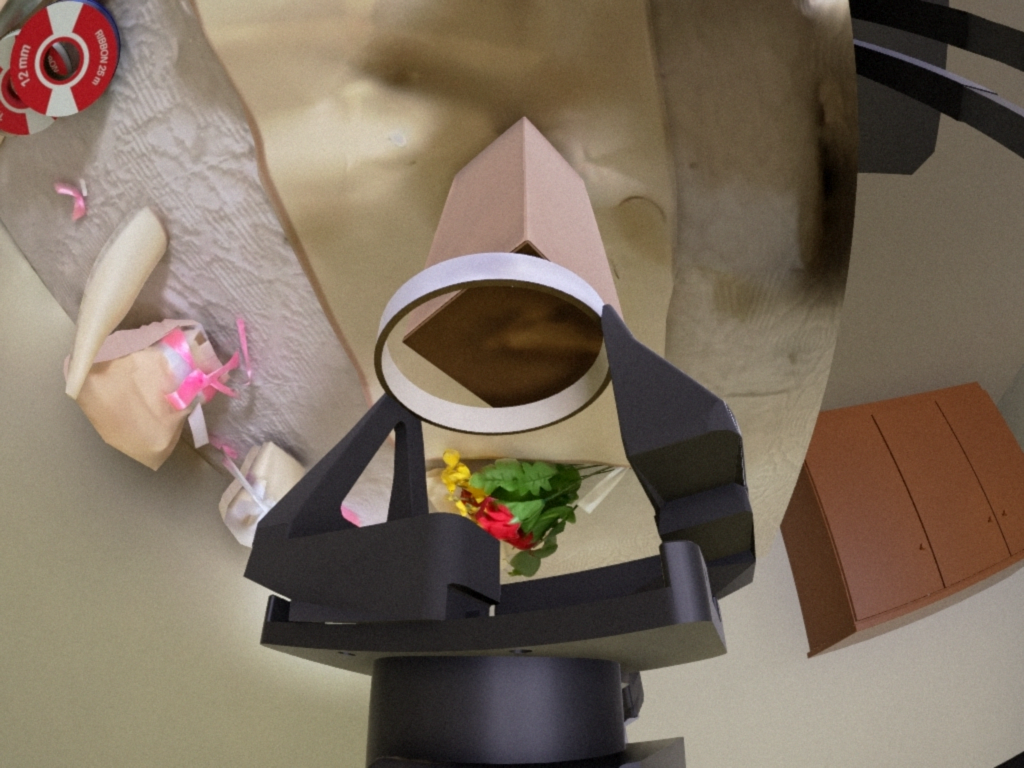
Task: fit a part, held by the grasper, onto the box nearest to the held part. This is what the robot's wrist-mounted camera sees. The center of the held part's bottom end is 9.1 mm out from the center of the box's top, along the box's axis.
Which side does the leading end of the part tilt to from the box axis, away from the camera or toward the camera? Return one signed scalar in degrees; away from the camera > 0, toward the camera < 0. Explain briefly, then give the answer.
Leading end at (495, 346)
10 mm back along its center line: (495, 369)
If it were straight, that would be at (493, 366)
The difference has a component of 2.4 px away from the camera
At about 2.16 px/mm, that's 2.4 / 2.16 = 1.1 mm
Its tail end leans asin(1.1 / 10) = 6° that way, so its leading end points toward the camera
Answer: -6
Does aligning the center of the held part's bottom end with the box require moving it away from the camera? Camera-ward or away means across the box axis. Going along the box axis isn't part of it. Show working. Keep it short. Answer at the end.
Leading end at (495, 346), box at (517, 346)
Gap along the axis ≈ 9.1 mm
Pushed straight on, it lands at (496, 329)
Its miss has a component of 15.3 px toward the camera
Scale that way ≈ 2.07 px/mm
Offset = 15.3 / 2.07 = 7.4 mm
Answer: yes
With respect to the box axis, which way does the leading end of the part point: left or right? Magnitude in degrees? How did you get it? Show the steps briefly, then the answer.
Leading end at (495, 346)
10 mm back along its center line: (495, 369)
If it were straight, that would be at (493, 366)
The difference has a component of 1.8 px right
At about 3.02 px/mm, that's 1.8 / 3.02 = 0.6 mm
Its tail end leans asin(0.6 / 10) = 3° that way, so its leading end points left
Answer: left, 3 degrees
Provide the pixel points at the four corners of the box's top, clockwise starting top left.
(400, 342), (527, 241), (633, 351), (510, 420)
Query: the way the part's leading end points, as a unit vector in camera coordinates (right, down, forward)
[-0.04, -0.80, 0.60]
